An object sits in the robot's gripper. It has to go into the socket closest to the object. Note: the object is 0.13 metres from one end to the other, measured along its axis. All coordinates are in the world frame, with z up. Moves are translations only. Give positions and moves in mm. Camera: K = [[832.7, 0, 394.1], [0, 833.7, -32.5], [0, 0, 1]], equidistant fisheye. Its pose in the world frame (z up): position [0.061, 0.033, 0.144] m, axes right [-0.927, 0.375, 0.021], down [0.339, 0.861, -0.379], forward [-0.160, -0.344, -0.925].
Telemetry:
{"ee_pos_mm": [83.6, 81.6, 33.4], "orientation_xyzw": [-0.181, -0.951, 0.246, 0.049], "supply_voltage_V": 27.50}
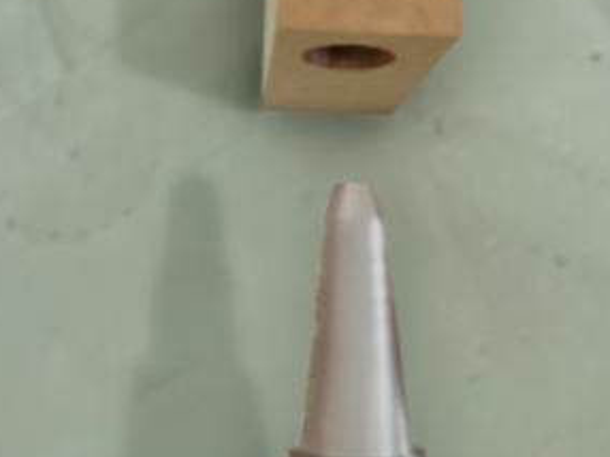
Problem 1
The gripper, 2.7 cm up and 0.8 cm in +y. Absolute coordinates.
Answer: [83.6, 89.6, 60.4]

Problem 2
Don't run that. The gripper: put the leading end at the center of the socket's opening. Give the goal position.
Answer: [77.8, 64.4, 30.6]
